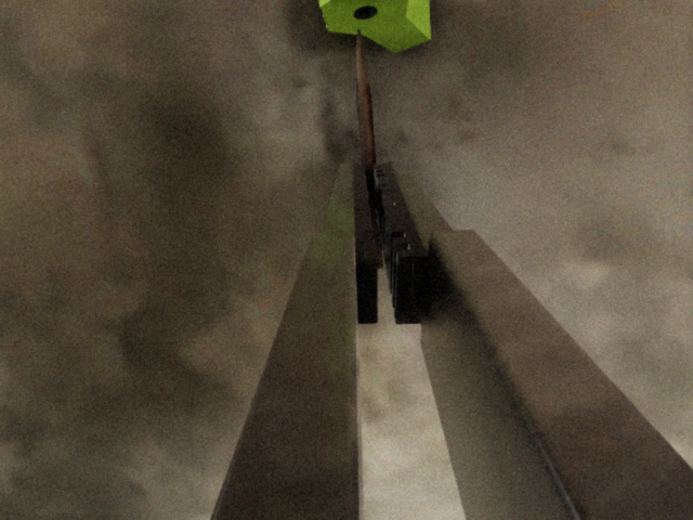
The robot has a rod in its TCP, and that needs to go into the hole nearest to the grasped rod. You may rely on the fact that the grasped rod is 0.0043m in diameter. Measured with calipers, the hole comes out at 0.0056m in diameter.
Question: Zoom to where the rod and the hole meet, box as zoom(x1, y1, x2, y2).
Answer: zoom(280, 0, 450, 170)
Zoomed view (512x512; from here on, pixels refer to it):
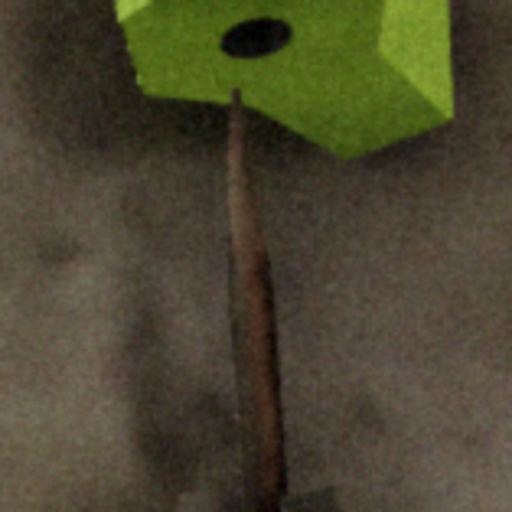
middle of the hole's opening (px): [256, 39]
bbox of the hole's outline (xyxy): [224, 20, 287, 56]
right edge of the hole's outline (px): [288, 33]
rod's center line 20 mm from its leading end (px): [253, 332]
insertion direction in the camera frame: [-0.10, -0.97, -0.21]
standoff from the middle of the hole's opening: 5 mm
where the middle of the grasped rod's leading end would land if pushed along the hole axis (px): [230, 30]
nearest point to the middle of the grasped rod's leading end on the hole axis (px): [260, 97]
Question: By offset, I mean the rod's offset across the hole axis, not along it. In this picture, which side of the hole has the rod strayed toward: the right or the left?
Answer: It has strayed toward the left.
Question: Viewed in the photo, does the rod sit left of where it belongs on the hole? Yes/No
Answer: Yes
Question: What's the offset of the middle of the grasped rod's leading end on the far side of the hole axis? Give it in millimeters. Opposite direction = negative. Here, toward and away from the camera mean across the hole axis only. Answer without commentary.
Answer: -2
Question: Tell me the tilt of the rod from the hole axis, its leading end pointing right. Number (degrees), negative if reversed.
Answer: 1
